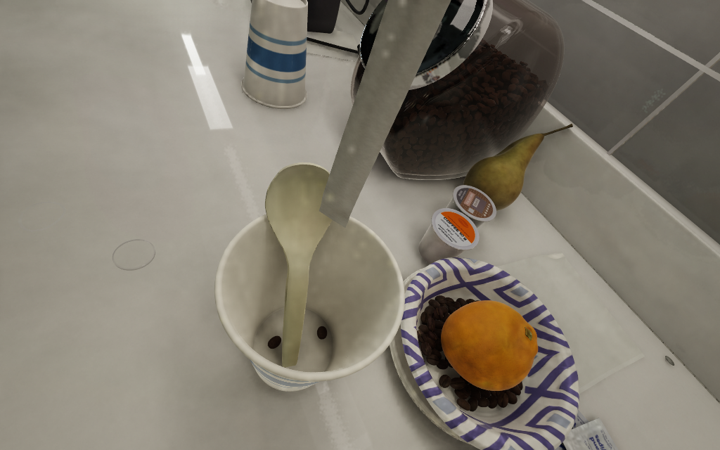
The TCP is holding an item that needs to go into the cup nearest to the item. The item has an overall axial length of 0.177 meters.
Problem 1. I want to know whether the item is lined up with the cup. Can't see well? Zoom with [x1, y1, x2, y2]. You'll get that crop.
[120, 40, 530, 450]
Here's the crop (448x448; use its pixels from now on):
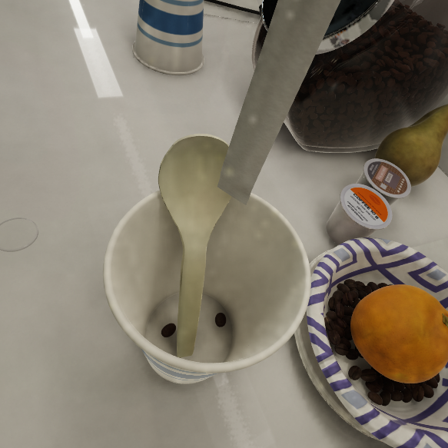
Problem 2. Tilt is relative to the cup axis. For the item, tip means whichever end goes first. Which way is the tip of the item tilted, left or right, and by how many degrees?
Left, 3 degrees
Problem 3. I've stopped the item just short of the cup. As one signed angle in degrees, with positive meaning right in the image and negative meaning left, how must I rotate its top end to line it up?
-3°
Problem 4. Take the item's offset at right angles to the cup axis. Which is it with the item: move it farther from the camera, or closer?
Move it closer to the camera, 7.7 mm.
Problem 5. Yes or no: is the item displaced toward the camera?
No
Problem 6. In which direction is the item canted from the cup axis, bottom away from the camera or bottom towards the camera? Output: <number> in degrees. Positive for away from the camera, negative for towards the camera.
-1
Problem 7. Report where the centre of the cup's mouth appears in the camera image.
(215, 259)
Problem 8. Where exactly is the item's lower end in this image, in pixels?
(231, 195)
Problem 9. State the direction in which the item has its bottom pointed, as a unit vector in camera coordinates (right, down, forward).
[-0.32, 0.59, 0.74]
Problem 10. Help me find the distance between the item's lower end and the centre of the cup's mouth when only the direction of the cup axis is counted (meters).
0.0349
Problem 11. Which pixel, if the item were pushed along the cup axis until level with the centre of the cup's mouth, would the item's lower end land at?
(215, 243)
